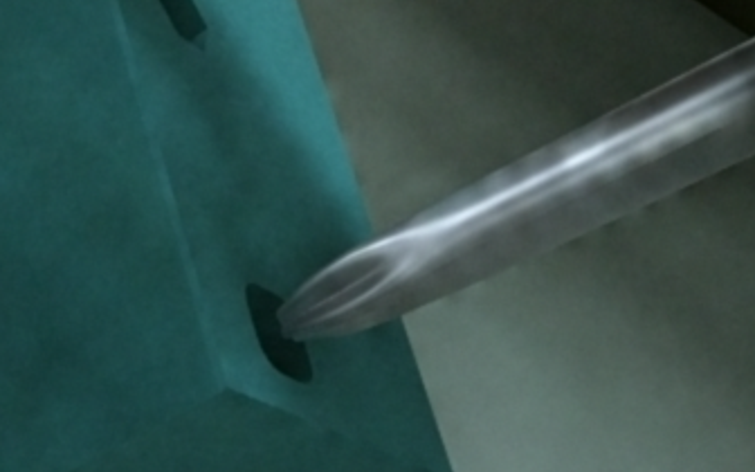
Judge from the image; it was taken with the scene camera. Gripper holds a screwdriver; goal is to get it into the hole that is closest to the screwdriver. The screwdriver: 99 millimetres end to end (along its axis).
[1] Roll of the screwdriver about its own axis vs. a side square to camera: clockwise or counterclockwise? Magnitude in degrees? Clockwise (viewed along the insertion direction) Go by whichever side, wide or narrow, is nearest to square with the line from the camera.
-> Clockwise, 21°
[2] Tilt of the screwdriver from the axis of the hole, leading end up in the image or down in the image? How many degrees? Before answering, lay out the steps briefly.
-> Leading end at [286, 326]
20 mm back along its center line: [558, 191]
If it were straight, that would be at [557, 180]
The difference has a component of 10.1 px down in the image
At about 15.7 px/mm, that's 10.1 / 15.7 = 0.6 mm
Its rear end leans asin(0.6 / 20) = 2° that way, so its leading end points up in the image
=> Up, 2°
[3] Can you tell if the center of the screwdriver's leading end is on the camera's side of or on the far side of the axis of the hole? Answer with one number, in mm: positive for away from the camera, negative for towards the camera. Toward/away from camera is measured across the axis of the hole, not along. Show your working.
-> Leading end at [286, 326], hole at [279, 333]
Gap along the axis ≈ 1.9 mm
Pushed straight in, it lands at [264, 338]
Its miss has a component of 15.8 px towards the camera
Scale that way ≈ 5.25 px/mm
Offset = 15.8 / 5.25 = 3.0 mm
=> -3.0
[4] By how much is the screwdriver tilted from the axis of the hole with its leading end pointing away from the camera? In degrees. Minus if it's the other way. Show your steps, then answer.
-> If it were straight, the screwdriver would be seen about 69° from end-on
It's seen about 66° from end-on
Its rear end leans 69 - 66 = 3° towards the camera, so its leading end points away from the camera
=> 3
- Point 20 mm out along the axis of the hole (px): [539, 192]
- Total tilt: 3°
